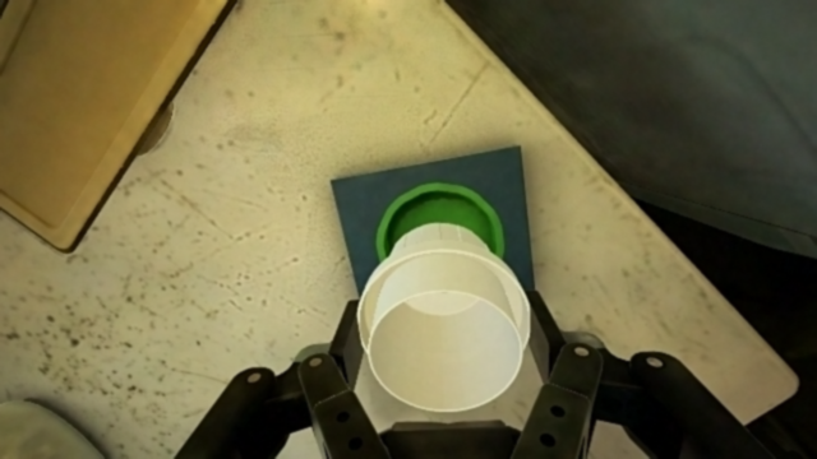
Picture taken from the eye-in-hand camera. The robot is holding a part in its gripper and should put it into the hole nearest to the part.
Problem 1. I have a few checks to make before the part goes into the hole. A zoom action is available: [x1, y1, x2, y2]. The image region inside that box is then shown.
[300, 140, 550, 390]
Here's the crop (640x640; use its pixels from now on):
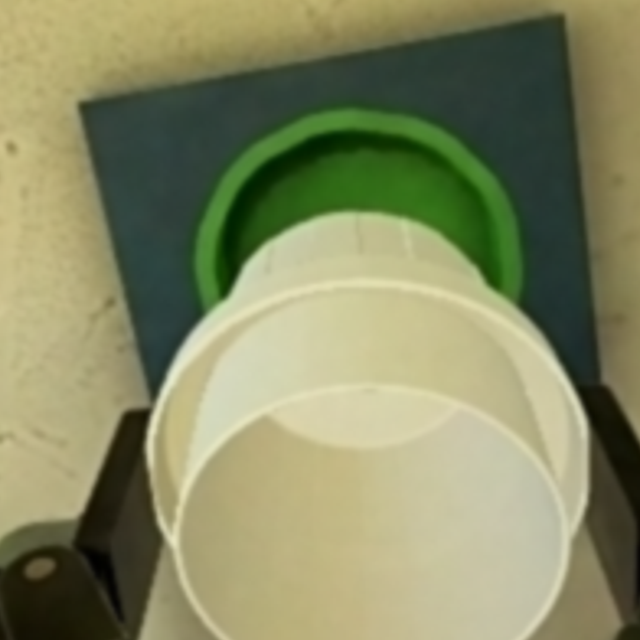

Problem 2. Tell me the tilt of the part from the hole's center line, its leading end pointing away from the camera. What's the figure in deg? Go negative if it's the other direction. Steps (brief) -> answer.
If it were straight, the part would be seen about 23° from end-on
It's seen about 29° from end-on
Its tail end leans 29 - 23 = 6° further from the camera, so its leading end points nearer to the camera
=> -6

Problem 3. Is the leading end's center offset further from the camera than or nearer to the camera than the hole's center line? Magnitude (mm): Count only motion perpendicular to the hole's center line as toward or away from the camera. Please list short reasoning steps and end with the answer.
Leading end at (357, 335), hole at (356, 271)
Gap along the axis ≈ 4.9 mm
Pushed straight in, it lands at (357, 326)
Its miss has a component of 55.0 px further from the camera
Scale that way ≈ 4.34 px/mm
Offset = 55.0 / 4.34 = 12.7 mm
=> 12.7 mm further

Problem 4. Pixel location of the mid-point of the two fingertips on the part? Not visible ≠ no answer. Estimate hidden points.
(361, 417)

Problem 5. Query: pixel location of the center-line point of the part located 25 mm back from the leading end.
(361, 401)

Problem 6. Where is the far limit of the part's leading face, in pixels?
(361, 448)

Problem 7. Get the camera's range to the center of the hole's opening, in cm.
19.4 cm

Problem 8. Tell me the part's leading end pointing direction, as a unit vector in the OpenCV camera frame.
[0.06, -0.38, 0.92]
